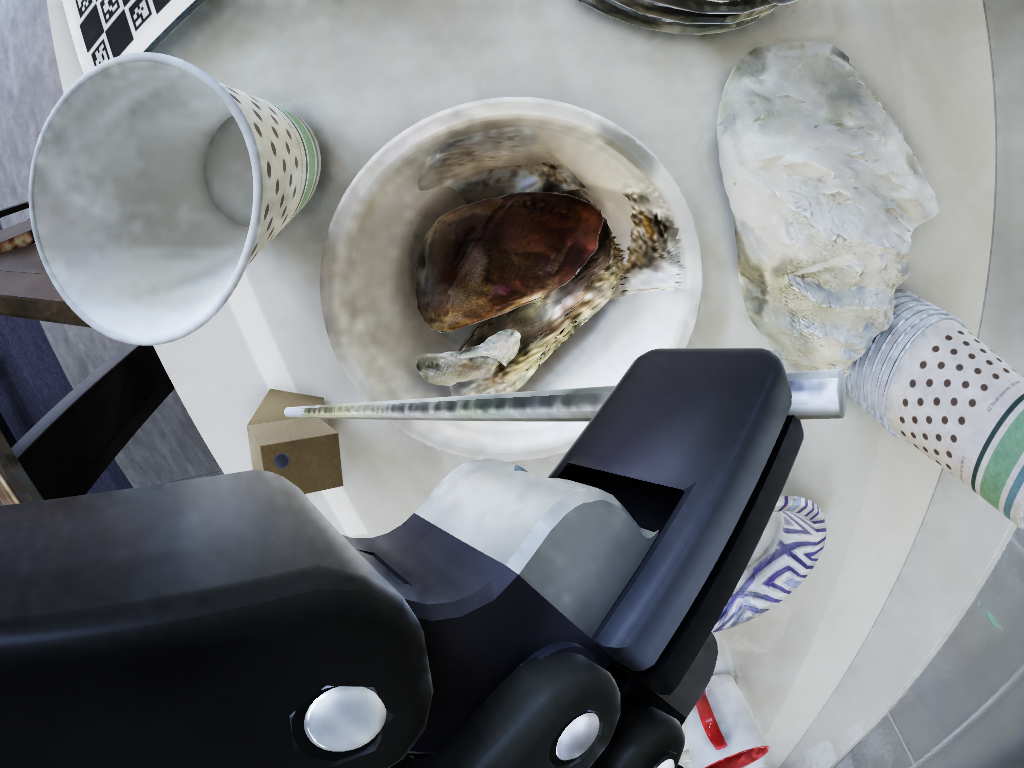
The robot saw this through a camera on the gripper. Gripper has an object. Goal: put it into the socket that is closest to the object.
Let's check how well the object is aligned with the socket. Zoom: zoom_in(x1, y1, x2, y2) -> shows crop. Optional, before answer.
zoom_in(200, 330, 400, 530)
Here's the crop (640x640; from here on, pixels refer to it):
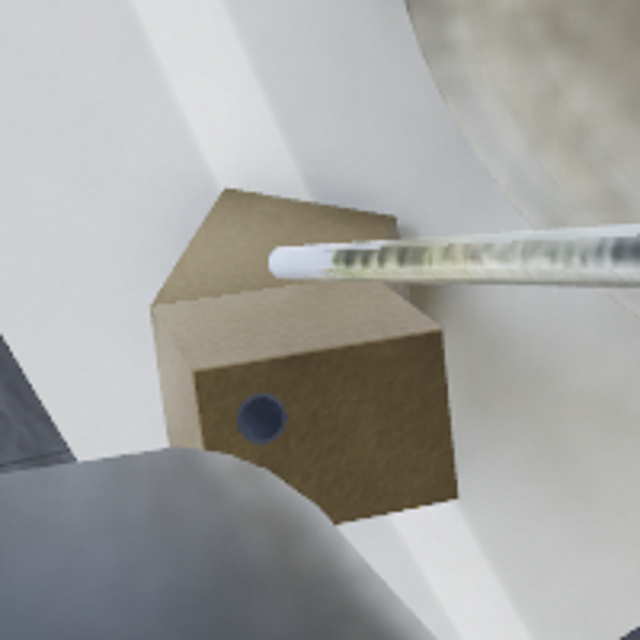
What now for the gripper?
Swing the object's tail end 4° left and 12° toward the bottom of the picture, pivoting on its leading end. Shift the object 5.2 mm left and 22.3 mm toward the bottom of the picture. Then push it straight in.
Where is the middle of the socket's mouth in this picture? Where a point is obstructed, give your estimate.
(261, 418)
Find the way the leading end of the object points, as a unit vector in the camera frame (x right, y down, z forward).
[-0.66, 0.05, 0.75]
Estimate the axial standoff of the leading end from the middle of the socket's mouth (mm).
3.0
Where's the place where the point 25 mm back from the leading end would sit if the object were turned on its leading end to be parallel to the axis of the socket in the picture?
(330, 305)
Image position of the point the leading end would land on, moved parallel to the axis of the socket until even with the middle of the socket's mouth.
(278, 258)
